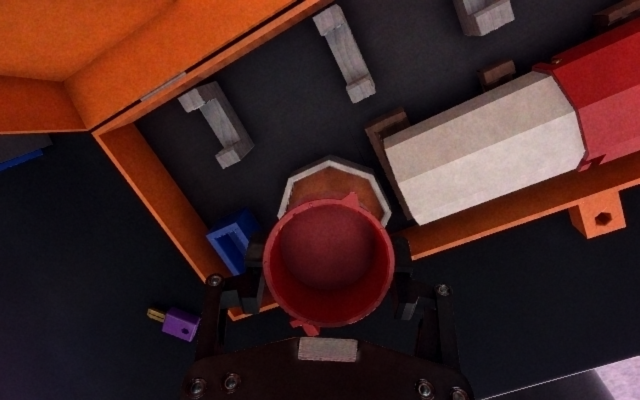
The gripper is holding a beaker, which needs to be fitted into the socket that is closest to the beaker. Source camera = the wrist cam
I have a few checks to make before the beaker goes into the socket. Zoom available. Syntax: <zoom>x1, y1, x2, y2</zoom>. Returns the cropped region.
<zoom>190, 90, 470, 370</zoom>
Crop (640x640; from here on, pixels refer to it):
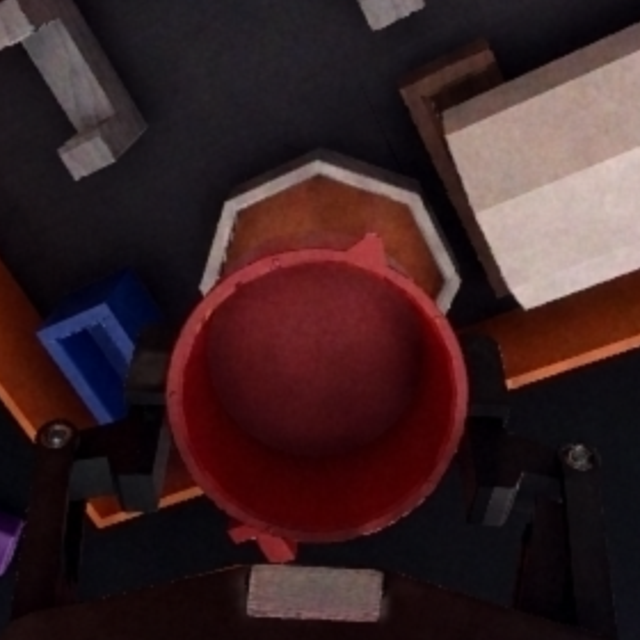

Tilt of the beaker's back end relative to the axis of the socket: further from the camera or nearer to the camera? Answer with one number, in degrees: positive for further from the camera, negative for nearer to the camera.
-20

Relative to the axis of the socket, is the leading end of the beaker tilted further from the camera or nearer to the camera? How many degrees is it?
Further, 20 degrees

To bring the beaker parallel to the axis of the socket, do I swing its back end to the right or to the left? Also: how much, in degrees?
Left, 3 degrees
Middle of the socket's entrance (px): [327, 286]
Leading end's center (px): [315, 348]
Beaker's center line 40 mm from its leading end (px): [316, 395]
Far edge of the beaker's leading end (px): [295, 461]
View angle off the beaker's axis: 13 degrees
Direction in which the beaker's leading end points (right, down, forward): [0.01, -0.10, 0.99]
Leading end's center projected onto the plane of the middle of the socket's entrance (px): [327, 284]
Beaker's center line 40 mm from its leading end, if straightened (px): [294, 459]
